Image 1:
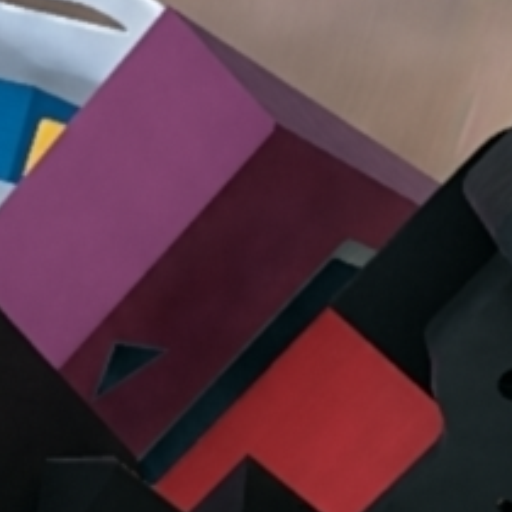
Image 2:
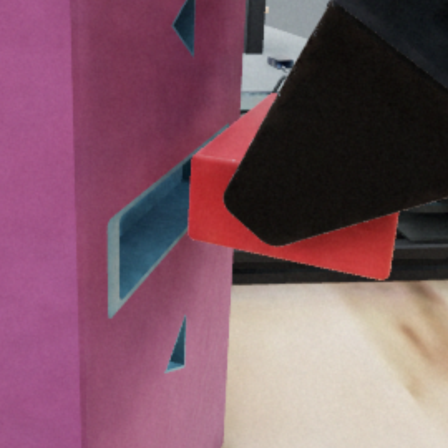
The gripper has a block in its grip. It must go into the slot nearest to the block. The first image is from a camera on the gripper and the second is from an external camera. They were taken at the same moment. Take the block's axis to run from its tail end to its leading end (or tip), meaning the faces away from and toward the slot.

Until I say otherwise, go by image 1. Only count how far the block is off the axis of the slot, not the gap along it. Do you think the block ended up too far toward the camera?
Yes
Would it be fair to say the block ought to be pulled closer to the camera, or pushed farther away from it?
pushed
